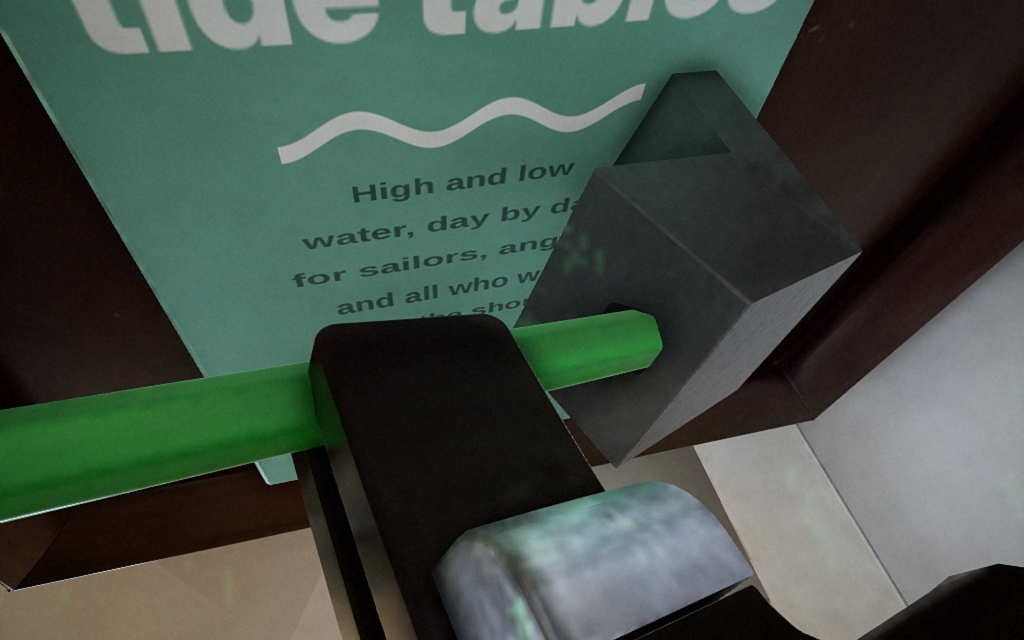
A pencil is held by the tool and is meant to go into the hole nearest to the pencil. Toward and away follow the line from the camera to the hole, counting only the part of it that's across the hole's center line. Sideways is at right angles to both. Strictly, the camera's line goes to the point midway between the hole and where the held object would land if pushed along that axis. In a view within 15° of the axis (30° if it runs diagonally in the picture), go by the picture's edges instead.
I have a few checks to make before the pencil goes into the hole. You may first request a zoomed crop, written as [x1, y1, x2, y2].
[500, 200, 800, 500]
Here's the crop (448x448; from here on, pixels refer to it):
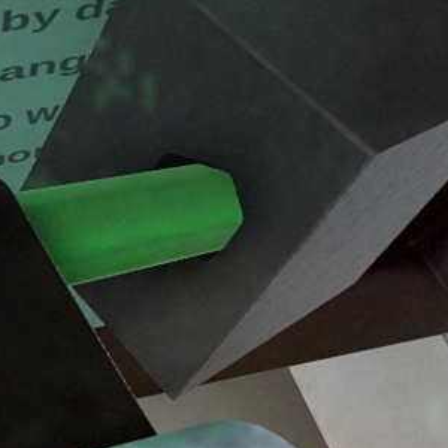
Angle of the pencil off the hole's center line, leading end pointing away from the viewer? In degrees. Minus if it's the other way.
-5
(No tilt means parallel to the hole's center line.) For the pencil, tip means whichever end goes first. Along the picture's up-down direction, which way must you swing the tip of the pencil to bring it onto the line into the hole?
Upward
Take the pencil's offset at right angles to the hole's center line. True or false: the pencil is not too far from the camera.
True
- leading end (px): (210, 206)
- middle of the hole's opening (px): (187, 206)
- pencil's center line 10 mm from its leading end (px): (137, 220)
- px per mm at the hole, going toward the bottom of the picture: 9.2
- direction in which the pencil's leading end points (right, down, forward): [0.80, -0.12, 0.59]
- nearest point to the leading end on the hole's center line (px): (156, 219)
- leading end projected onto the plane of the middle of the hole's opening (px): (240, 192)
